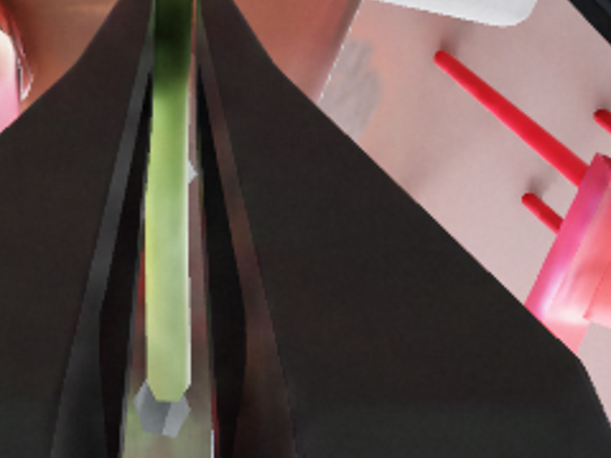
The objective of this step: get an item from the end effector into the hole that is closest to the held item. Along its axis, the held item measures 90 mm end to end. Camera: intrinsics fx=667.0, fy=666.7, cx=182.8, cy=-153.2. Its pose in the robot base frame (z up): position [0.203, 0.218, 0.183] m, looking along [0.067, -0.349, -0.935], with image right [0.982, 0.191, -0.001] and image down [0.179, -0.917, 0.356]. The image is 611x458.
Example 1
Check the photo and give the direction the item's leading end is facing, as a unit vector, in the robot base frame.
[0.17, -0.96, 0.21]
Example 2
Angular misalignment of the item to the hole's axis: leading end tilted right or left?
Right
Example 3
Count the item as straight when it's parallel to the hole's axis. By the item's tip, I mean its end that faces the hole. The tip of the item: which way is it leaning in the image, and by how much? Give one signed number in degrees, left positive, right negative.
-13°
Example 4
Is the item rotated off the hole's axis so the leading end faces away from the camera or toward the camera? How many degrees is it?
Toward, 9°
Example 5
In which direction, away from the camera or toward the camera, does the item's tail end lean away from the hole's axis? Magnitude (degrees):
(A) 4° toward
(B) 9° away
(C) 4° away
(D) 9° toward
B
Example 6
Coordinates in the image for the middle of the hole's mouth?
(161, 405)
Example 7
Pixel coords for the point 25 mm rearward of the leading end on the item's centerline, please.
(170, 261)
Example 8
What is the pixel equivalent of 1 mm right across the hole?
5.5
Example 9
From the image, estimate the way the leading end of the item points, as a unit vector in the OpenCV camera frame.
[-0.02, 0.99, 0.16]
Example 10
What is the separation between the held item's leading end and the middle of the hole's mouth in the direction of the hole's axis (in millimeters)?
6 mm
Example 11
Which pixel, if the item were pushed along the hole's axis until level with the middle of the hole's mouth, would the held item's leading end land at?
(162, 403)
